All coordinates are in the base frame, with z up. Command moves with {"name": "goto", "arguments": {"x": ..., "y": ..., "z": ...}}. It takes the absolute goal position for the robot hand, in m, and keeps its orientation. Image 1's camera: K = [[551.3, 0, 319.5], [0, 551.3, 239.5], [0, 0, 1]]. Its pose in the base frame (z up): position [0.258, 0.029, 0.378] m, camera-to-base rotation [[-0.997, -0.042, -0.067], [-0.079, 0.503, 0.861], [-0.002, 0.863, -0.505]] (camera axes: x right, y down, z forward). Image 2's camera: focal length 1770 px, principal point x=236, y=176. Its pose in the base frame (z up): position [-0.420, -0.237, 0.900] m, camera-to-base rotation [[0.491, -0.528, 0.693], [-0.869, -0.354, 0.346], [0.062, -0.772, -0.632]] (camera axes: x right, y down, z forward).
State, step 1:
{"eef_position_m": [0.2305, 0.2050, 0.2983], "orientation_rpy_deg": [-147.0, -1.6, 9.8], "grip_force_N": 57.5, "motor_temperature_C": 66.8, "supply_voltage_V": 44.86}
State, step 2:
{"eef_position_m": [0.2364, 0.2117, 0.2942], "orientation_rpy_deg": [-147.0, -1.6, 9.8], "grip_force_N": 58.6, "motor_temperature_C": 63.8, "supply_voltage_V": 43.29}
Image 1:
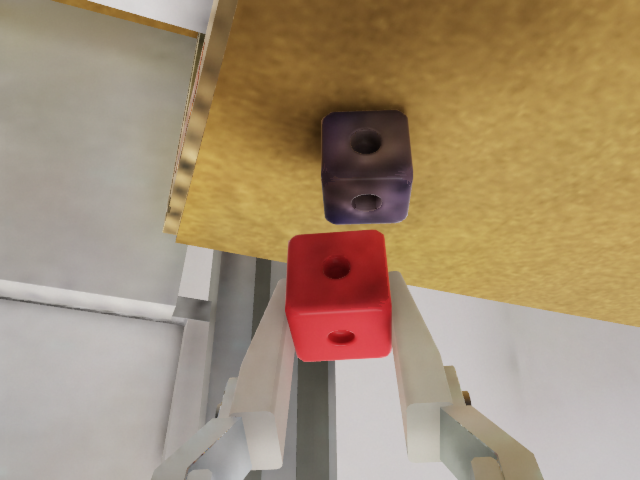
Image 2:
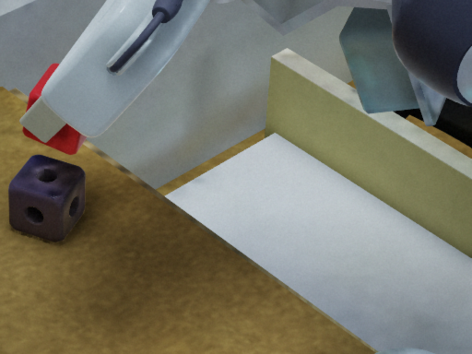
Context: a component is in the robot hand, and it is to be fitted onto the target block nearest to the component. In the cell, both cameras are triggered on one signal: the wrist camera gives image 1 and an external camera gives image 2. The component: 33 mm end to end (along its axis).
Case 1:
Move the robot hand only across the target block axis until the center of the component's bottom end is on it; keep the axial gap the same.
{"name": "goto", "arguments": {"x": 0.2249, "y": 0.2120, "z": 0.2942}}

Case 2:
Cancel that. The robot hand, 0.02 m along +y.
{"name": "goto", "arguments": {"x": 0.2364, "y": 0.2317, "z": 0.2942}}
